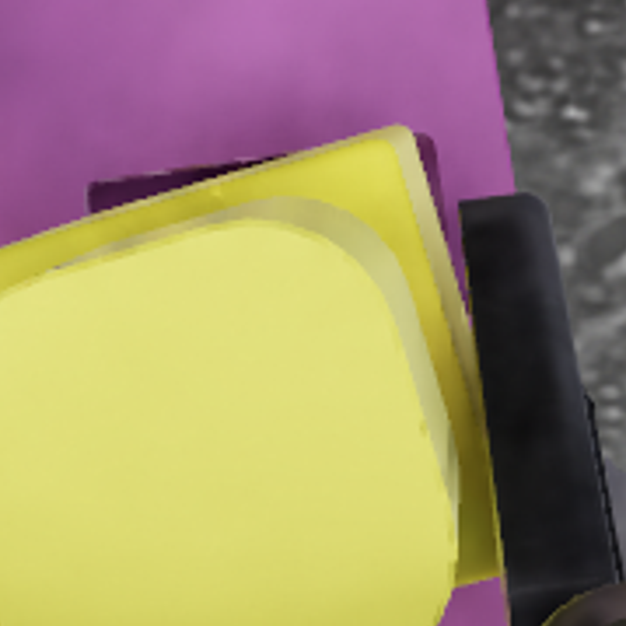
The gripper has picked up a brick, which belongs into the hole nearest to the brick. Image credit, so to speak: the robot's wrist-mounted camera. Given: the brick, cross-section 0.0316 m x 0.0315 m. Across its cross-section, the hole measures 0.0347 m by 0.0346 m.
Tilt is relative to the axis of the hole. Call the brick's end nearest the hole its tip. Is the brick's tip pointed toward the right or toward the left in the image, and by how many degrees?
Toward the right, 12°
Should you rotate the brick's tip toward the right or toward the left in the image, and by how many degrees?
Toward the left, 12°
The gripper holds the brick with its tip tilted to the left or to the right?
The tip is tilted to the right.
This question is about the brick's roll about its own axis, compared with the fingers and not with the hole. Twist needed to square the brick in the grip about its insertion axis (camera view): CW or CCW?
CW
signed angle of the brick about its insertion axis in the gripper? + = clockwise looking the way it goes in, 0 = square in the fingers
-9°
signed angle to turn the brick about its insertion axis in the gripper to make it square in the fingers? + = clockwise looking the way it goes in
+9°
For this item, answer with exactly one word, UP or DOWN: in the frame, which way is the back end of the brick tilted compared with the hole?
DOWN
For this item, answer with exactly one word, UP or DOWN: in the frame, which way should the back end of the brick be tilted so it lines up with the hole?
UP
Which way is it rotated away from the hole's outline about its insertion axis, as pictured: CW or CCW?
CCW
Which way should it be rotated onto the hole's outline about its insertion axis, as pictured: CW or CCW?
CW
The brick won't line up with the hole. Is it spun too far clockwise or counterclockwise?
It's spun 8° too far counterclockwise.
